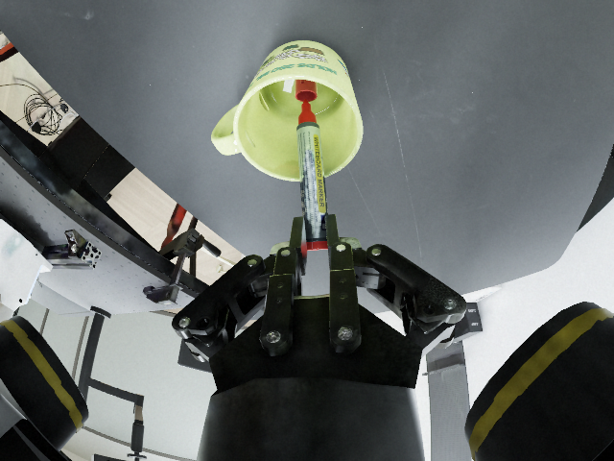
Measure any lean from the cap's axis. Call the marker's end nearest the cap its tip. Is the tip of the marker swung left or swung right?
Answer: It's swung left.

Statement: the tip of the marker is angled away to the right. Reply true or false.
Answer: false
